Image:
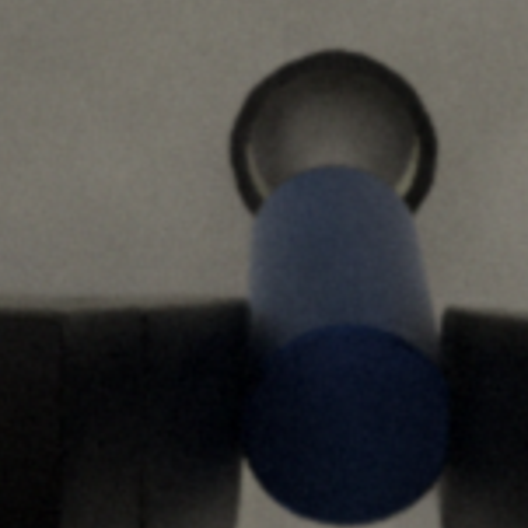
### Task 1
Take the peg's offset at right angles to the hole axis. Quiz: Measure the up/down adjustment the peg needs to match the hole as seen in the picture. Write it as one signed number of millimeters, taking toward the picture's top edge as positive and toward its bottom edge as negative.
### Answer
+2.5 mm

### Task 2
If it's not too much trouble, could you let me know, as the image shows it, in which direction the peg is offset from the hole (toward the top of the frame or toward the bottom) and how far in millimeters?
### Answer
Toward the bottom of the frame, 2.5 mm
